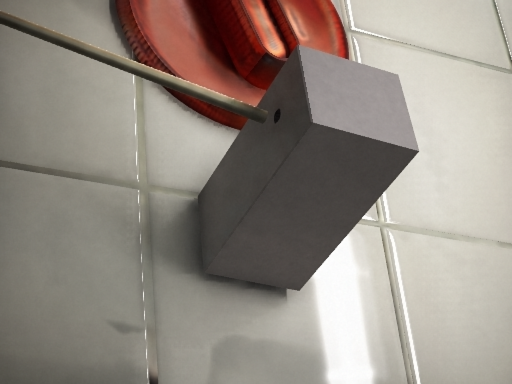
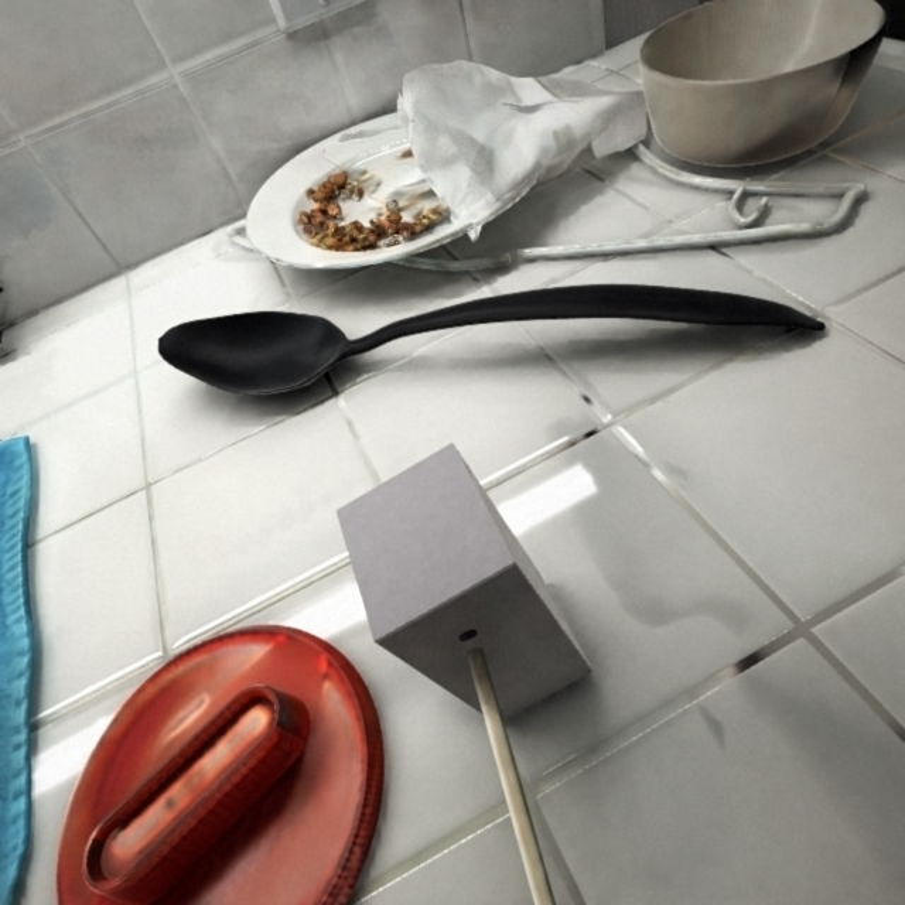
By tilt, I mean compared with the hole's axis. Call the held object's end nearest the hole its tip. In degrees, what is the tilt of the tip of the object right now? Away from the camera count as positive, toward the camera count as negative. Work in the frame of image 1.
-4°
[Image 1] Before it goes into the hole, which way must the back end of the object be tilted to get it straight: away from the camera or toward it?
The back end must be tilted 4° toward the camera.
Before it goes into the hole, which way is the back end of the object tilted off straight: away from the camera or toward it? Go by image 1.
The back end is tilted 4° away from the camera.
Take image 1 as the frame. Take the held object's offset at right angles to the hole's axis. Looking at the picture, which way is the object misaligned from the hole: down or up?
Down
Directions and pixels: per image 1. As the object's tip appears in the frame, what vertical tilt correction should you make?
Tip tilted up
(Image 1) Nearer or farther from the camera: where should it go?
nearer
